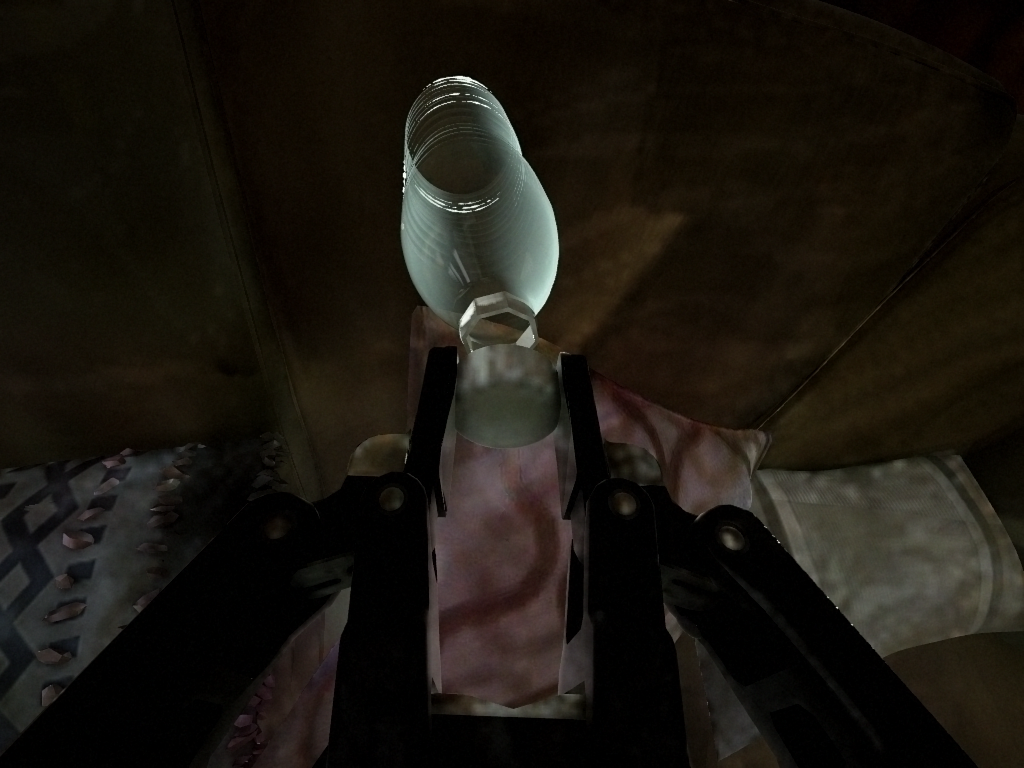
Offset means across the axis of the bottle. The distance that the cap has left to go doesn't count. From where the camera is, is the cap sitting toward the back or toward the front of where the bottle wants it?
front

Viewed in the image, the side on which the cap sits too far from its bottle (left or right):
Left

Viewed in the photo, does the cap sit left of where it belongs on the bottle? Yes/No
Yes

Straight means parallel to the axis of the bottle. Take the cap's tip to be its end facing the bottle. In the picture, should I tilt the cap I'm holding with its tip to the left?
Yes

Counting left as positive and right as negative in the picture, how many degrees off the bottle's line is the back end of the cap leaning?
7.5°
